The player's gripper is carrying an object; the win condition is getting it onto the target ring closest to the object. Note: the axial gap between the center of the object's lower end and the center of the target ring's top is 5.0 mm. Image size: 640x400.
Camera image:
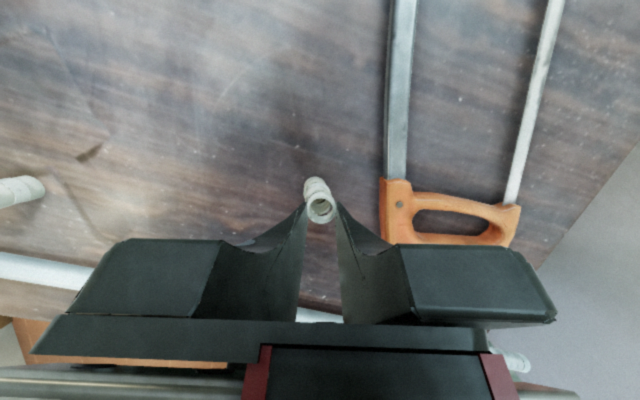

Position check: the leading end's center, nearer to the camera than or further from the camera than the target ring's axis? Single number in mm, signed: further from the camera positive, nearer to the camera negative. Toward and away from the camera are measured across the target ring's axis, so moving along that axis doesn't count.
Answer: 1
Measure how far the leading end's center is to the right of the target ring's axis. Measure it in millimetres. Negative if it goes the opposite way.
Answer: 2
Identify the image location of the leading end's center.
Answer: (321, 205)
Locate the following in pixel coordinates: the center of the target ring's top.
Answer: (318, 202)
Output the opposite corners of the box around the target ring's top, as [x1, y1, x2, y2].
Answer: [305, 189, 332, 214]
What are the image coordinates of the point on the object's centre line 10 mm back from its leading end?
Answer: (320, 209)
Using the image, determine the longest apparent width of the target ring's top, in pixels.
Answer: 27 px
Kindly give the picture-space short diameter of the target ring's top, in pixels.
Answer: 25 px
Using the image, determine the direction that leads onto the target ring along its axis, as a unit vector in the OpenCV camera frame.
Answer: [-0.04, -0.35, 0.93]
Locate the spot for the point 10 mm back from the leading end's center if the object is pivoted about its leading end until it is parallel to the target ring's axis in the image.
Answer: (322, 210)
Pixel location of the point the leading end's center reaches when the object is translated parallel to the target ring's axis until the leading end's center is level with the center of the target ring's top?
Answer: (321, 202)
